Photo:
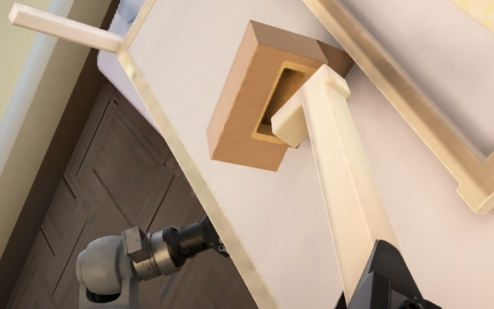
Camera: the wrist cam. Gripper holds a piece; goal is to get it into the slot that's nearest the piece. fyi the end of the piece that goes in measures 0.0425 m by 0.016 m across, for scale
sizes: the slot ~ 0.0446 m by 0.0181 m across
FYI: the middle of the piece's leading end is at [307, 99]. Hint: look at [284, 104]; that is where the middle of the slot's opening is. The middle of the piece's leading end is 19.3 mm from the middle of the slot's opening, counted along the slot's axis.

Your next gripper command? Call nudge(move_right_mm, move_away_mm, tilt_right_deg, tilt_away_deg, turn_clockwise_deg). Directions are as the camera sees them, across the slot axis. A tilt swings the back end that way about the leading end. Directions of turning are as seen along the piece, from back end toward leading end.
nudge(-13.0, 10.7, 5, 7, -20)
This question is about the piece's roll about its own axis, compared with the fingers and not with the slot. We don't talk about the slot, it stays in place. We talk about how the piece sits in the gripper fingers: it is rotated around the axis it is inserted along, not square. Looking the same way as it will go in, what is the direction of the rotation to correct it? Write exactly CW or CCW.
CCW
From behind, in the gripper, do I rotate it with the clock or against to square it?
against
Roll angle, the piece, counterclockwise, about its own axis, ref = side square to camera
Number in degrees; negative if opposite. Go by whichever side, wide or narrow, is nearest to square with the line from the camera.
35
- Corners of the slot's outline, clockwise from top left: [284, 67], [313, 75], [284, 138], [255, 132]
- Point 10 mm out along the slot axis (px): [287, 114]
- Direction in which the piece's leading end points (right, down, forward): [-0.12, -0.46, 0.88]
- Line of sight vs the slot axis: 34°
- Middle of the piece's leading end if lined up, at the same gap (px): [291, 123]
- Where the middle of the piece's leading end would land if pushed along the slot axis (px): [299, 81]
